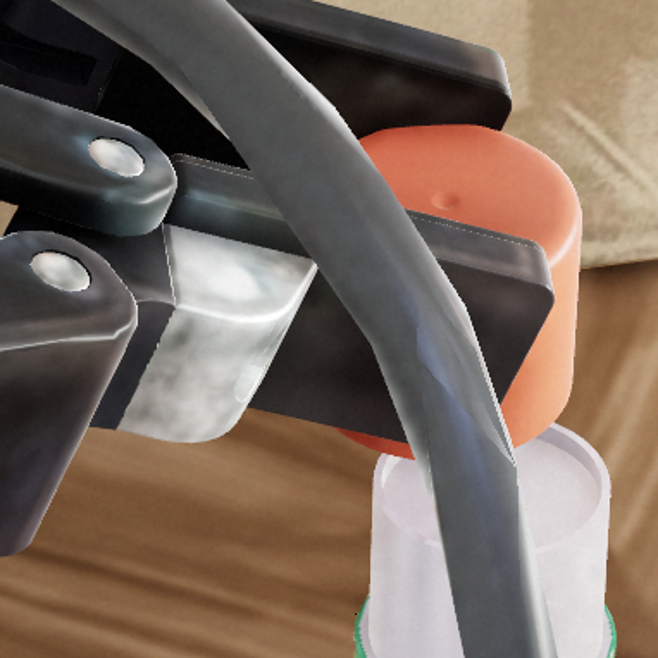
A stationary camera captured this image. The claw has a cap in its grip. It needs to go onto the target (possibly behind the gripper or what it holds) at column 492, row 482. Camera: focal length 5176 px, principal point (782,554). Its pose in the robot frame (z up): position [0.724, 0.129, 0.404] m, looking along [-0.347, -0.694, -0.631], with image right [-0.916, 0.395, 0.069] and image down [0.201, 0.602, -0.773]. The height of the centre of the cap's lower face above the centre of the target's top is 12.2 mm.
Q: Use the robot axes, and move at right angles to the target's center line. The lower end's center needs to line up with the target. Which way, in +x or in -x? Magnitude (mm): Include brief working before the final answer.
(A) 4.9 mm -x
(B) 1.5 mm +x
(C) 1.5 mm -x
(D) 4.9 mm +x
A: Move right ≈ 5.8 mm, along [-0.93, 0.37, 0.00]
Move away from the camera ≈ -1.3 mm, along [-0.37, -0.93, 0.00]
x: 5.8 × -0.93 + -1.3 × -0.37 = -4.9 mm
Final answer: A

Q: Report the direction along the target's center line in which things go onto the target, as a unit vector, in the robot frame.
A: [0.00, 0.00, -1.00]

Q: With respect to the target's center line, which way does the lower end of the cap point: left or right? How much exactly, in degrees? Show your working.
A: Lower end at (436,373)
20 mm back along its center line: (445,212)
If it were straight, that would be at (442,205)
The difference has a component of 3.0 px right
At about 10.65 px/mm, that's 3.0 / 10.65 = 0.3 mm
Its tail end leans asin(0.3 / 20) = 1° that way, so its lower end points left
Final answer: Left, 1°

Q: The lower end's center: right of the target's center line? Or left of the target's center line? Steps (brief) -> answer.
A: Lower end at (436,373), target at (492,482)
Gap along the axis ≈ 12.2 mm
Pushed straight on, it lands at (433,472)
Its miss has a component of 59.3 px left
Scale that way ≈ 10.22 px/mm
Offset = 59.3 / 10.22 = 5.8 mm
Final answer: Left

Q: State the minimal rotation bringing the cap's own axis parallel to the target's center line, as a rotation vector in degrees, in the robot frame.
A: [3, -1, 0]

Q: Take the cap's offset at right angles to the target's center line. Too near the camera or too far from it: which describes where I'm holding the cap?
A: Too far from it.

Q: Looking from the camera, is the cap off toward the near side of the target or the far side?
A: Far side

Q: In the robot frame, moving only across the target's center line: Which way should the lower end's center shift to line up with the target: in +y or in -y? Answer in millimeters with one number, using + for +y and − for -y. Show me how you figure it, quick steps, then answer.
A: Move right ≈ 5.8 mm, along [-0.93, 0.37, 0.00]
Move away from the camera ≈ -1.3 mm, along [-0.37, -0.93, 0.00]
y: 5.8 × 0.37 + -1.3 × -0.93 = 3.4 mm
Final answer: 3.4

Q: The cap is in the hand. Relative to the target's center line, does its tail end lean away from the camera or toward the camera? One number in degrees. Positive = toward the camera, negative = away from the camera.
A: 3

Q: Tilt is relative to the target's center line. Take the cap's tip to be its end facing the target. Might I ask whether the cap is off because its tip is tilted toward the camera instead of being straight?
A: No
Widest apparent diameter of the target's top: 238 px
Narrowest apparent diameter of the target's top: 148 px
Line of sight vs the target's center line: 51°
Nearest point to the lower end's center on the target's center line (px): (496,384)
